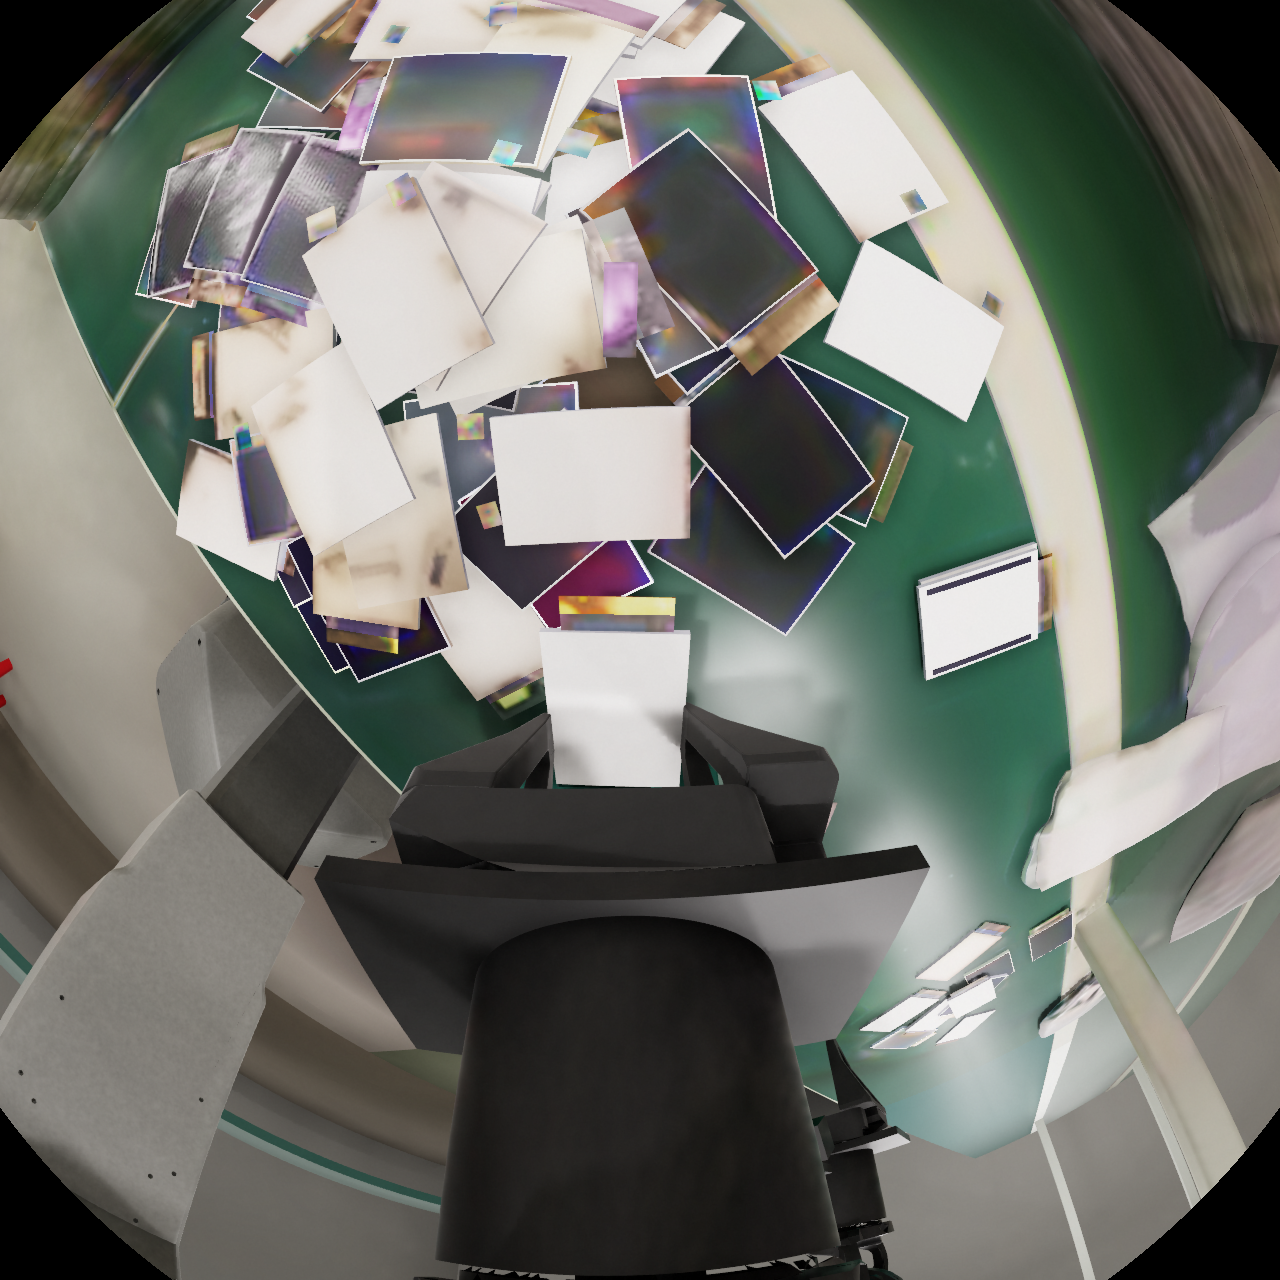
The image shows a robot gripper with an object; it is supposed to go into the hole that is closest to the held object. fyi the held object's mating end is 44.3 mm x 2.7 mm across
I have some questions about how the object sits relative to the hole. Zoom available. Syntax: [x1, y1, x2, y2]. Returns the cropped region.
[440, 580, 800, 940]
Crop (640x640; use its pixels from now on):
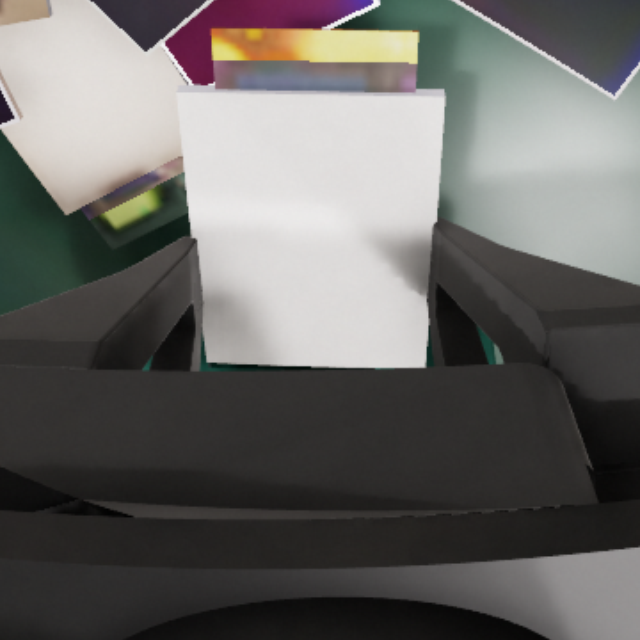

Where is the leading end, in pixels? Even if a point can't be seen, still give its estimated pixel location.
[315, 362]

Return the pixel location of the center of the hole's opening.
[316, 362]

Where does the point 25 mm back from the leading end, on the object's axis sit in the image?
[314, 269]

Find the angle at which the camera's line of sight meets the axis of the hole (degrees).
32.9°

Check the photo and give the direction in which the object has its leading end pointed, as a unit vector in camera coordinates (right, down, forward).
[-0.02, 0.86, 0.52]

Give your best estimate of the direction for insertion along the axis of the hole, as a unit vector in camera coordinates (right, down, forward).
[-0.01, 0.74, 0.67]

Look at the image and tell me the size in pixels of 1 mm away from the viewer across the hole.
4.0

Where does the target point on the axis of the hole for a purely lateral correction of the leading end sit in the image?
[315, 351]

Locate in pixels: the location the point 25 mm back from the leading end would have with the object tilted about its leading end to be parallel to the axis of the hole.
[313, 288]

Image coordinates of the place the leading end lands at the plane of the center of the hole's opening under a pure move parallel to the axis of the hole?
[316, 373]

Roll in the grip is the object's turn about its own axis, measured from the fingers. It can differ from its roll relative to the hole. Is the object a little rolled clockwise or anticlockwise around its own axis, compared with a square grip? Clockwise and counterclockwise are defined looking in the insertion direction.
clockwise

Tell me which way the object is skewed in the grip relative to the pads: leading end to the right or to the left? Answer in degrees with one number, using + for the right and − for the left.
0.0

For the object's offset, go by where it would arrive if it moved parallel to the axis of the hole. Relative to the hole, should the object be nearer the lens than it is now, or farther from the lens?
Farther

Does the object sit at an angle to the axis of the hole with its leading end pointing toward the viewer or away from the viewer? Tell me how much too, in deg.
toward, 10.9°

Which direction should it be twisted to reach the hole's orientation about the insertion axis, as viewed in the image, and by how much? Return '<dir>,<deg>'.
counterclockwise,1.9

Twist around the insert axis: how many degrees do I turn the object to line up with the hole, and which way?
1.9°, counterclockwise
